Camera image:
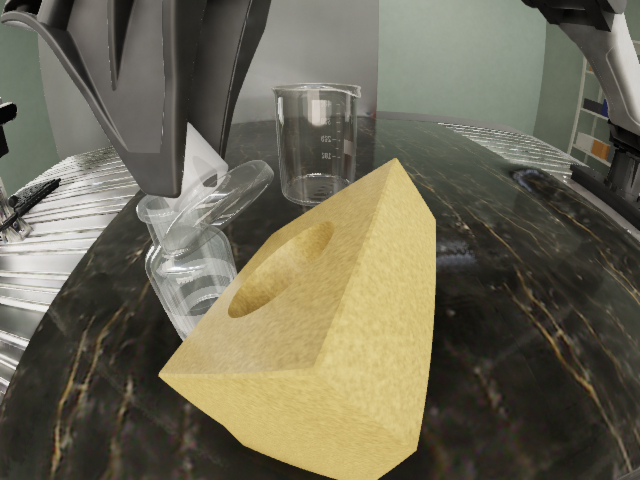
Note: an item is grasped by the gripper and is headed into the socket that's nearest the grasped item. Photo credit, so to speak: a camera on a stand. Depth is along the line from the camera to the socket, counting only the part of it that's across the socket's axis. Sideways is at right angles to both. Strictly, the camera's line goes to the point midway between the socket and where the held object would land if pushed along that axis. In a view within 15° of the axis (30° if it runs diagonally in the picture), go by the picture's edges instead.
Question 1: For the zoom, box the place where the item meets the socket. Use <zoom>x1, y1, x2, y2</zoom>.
<zoom>110, 70, 370, 330</zoom>
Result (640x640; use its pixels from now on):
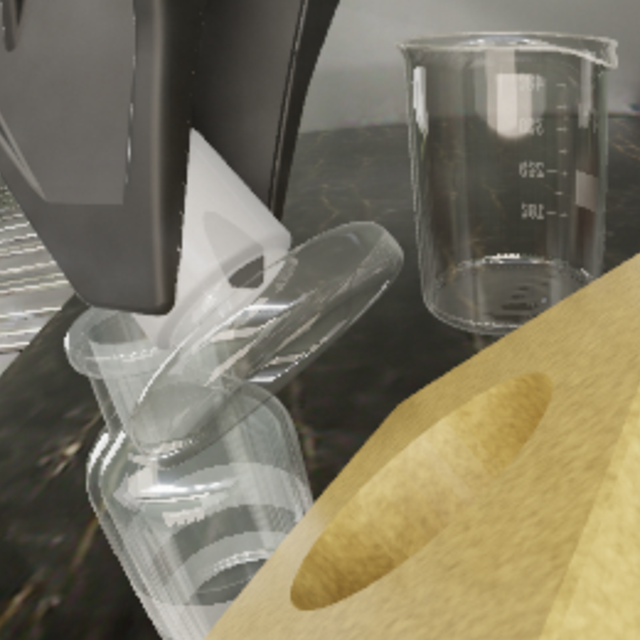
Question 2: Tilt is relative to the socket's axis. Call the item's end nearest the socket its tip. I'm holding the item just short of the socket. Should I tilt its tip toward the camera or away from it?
Away from the camera.
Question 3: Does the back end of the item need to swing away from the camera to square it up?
No
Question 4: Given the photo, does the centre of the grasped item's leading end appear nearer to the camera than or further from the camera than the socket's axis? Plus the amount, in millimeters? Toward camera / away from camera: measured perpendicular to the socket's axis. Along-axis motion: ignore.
2.3 mm further
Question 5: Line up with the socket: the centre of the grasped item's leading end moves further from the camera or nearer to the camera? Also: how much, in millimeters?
2.3 mm nearer
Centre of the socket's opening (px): (414, 483)
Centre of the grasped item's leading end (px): (284, 367)
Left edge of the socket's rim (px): (290, 596)
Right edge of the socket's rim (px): (538, 372)
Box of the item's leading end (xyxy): [158, 258, 409, 475]
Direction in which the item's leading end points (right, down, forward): [0.64, 0.76, 0.16]
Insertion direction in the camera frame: [0.61, 0.75, 0.26]
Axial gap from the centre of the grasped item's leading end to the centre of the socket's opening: 19.9 mm
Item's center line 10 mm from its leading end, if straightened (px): (230, 301)
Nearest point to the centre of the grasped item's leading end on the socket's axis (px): (301, 352)
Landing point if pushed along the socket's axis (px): (395, 494)
